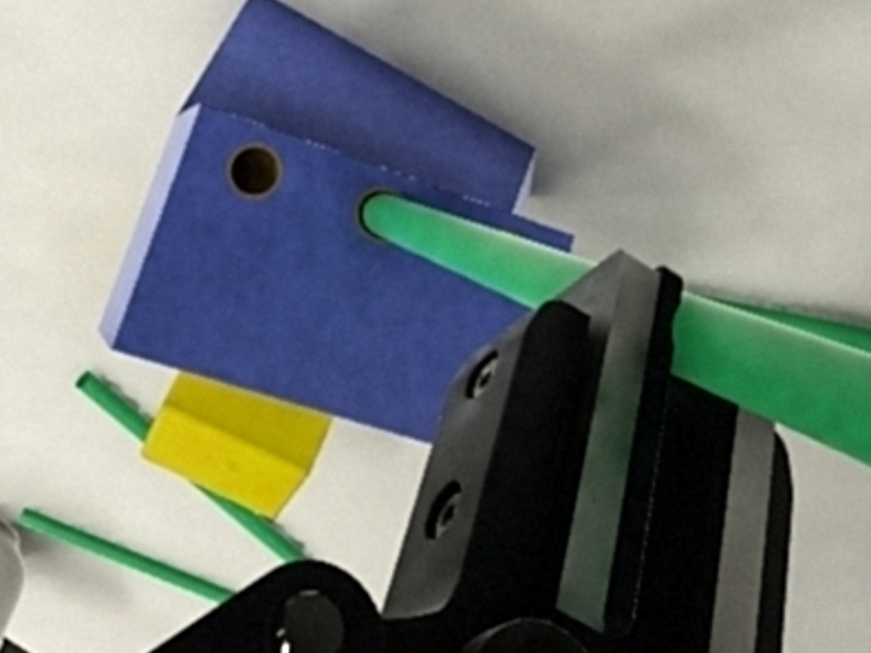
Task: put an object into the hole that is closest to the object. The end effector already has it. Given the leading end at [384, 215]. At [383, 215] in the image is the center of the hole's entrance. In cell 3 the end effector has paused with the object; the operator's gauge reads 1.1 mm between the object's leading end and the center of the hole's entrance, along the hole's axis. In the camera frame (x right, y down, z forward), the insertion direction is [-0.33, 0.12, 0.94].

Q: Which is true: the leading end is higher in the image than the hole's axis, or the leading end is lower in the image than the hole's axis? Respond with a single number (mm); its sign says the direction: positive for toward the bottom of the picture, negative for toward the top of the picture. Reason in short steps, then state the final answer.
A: Leading end at [384, 215], hole at [383, 215]
Gap along the axis ≈ 1.1 mm
Pushed straight in, it lands at [382, 215]
Its miss has a component of 0.0 px toward the bottom of the picture
Scale that way ≈ 5.11 px/mm
Offset = 0.0 / 5.11 = 0.0 mm
So: 0.0
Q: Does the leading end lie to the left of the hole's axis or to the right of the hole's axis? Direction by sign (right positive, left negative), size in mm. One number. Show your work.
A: Leading end at [384, 215], hole at [383, 215]
Gap along the axis ≈ 1.1 mm
Pushed straight in, it lands at [382, 215]
Its miss has a component of 0.8 px left
Scale that way ≈ 4.91 px/mm
Offset = 0.8 / 4.91 = 0.2 mm
So: -0.2
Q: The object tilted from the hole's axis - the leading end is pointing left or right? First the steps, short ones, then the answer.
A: Leading end at [384, 215]
50 mm back along its center line: [454, 243]
If it were straight, that would be at [463, 217]
The difference has a component of 9.2 px left
At about 5.89 px/mm, that's 9.2 / 5.89 = 1.6 mm
Its tail end leans asin(1.6 / 50) = 2° that way, so its leading end points right
So: Right
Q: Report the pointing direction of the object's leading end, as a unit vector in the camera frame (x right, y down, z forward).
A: [-0.30, 0.04, 0.95]
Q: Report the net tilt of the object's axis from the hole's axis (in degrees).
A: 5°
